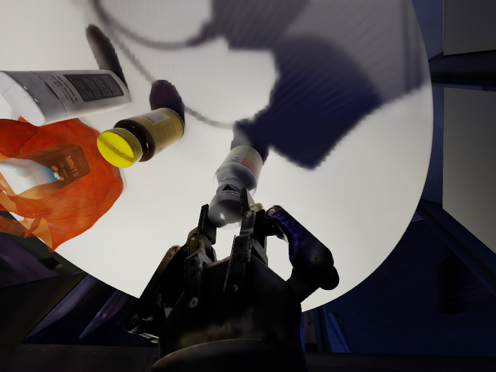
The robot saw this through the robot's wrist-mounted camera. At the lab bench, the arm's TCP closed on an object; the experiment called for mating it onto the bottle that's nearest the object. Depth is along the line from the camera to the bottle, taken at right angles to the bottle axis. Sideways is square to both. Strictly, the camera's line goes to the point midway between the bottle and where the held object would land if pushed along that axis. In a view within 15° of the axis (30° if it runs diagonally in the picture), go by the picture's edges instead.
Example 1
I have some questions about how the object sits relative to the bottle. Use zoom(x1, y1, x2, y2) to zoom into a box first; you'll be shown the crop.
zoom(190, 160, 290, 260)
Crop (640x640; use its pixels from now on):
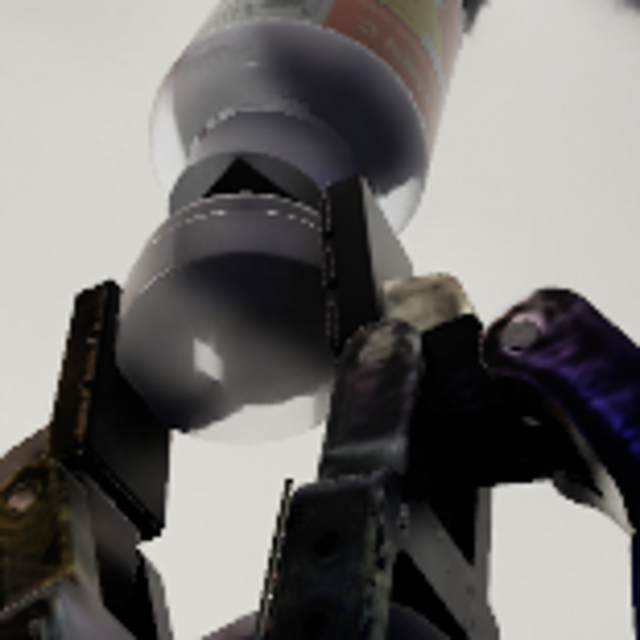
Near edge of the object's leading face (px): [283, 198]
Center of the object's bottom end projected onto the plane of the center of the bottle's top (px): [275, 218]
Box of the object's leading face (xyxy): [134, 194, 356, 367]
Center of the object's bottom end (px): [246, 284]
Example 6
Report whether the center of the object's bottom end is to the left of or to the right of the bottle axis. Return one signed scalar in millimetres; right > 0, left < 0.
2.9
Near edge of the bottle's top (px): [283, 159]
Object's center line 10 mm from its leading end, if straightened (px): [229, 323]
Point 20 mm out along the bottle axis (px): [221, 295]
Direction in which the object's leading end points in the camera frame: [-0.08, -0.54, 0.83]
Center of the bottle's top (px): [253, 227]
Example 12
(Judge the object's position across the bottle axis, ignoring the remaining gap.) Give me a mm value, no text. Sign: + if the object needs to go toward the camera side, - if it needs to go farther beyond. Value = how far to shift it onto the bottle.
-3.9
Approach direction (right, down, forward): [0.17, -0.52, 0.84]
